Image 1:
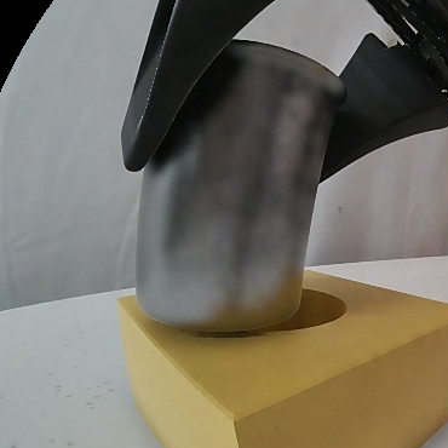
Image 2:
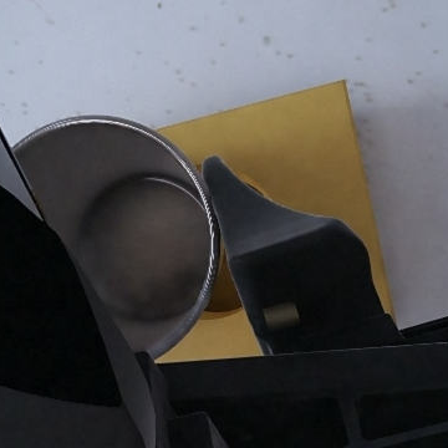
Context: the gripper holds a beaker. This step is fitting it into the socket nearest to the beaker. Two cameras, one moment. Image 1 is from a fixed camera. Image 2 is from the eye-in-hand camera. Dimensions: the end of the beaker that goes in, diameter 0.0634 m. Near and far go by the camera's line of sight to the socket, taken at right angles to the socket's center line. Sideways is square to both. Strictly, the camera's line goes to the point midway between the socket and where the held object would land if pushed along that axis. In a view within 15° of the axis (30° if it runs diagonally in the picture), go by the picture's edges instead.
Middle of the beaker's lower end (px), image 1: (218, 305)
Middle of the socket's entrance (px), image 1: (269, 304)
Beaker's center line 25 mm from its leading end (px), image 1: (222, 235)
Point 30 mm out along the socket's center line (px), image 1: (271, 227)
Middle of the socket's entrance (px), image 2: (203, 242)
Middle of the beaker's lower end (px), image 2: (149, 247)
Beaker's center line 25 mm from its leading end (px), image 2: (135, 246)
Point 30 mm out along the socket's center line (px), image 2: (189, 239)
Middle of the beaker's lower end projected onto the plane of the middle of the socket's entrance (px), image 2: (151, 247)
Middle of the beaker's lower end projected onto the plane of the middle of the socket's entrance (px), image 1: (218, 312)
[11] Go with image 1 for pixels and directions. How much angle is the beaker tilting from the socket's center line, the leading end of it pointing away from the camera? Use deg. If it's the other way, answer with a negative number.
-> 0
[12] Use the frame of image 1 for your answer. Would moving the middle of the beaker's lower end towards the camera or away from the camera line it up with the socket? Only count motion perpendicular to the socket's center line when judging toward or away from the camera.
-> Away
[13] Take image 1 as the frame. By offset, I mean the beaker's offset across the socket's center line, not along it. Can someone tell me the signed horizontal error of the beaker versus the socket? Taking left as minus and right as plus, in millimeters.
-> -20.3 mm
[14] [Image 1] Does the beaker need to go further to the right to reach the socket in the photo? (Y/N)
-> Y
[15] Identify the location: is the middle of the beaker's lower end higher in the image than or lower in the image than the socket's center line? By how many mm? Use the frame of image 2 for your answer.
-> 2.0 mm lower
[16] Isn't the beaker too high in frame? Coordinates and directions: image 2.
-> No
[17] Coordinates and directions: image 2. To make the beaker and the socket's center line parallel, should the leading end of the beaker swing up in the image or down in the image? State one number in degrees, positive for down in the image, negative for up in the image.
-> 1
